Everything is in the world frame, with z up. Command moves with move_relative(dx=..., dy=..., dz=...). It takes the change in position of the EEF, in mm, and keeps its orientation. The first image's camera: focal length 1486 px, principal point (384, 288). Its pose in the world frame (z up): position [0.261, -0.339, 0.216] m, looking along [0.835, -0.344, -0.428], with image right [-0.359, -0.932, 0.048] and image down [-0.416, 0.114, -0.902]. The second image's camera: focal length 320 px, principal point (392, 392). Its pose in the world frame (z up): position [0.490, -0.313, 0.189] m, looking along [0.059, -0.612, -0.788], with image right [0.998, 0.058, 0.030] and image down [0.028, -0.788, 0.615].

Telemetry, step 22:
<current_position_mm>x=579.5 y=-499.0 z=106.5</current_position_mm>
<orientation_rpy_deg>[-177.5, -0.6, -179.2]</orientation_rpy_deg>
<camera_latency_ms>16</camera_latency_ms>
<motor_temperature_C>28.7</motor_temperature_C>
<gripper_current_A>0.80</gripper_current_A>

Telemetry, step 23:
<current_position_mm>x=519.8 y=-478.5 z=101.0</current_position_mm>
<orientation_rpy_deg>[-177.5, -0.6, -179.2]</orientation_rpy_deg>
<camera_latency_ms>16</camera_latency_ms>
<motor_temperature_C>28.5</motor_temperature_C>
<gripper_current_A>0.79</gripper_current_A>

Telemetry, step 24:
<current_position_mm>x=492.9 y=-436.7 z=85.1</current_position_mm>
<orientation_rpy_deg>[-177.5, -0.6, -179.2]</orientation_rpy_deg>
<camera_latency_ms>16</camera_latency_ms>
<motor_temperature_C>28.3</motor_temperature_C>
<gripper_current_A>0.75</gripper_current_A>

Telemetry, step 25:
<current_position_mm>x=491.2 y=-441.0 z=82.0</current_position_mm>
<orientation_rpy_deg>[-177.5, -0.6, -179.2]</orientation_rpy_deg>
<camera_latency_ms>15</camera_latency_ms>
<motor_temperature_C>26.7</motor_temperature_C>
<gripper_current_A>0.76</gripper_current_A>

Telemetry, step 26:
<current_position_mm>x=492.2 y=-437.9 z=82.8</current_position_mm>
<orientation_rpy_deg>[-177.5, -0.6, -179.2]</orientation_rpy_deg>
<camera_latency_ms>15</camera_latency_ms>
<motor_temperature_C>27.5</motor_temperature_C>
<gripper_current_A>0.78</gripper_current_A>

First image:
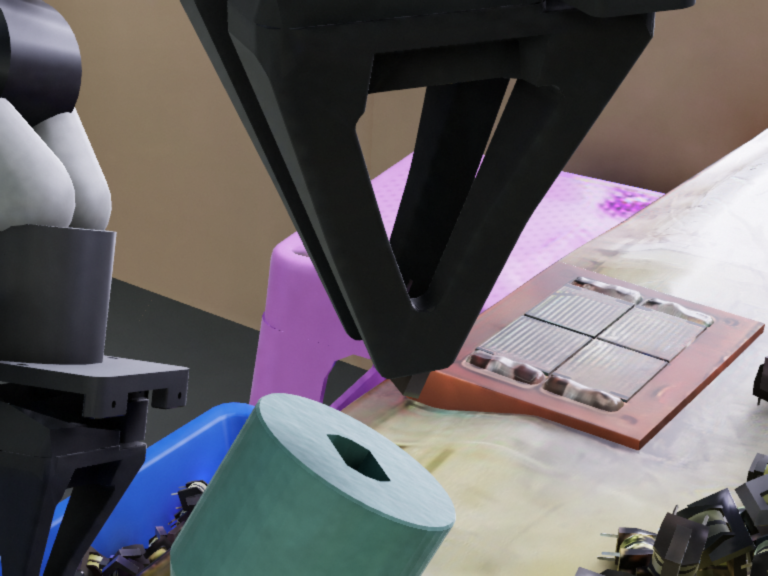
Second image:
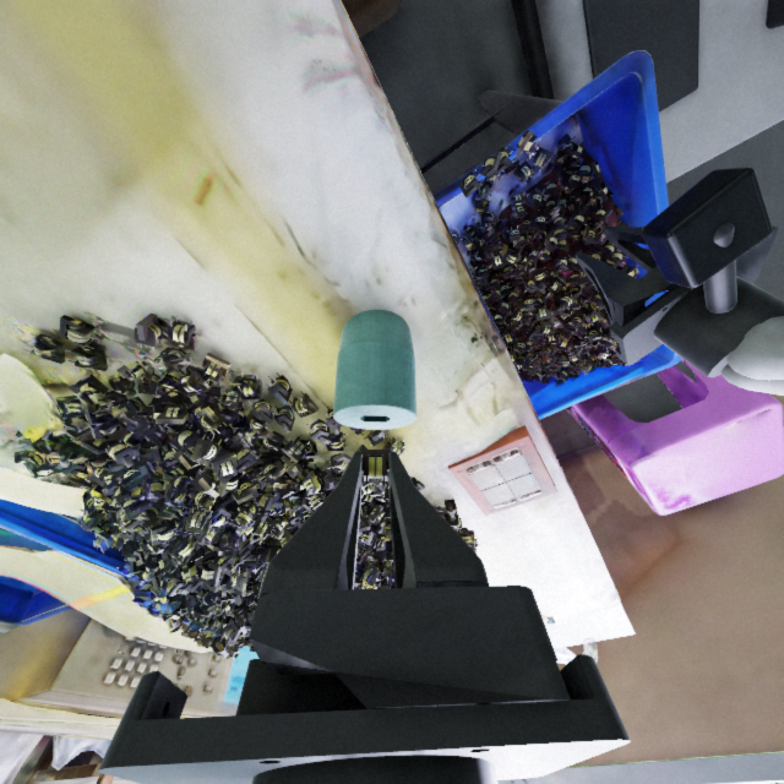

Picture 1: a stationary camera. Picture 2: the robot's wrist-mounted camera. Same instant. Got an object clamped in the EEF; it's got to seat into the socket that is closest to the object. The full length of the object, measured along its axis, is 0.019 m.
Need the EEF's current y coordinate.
-437.9
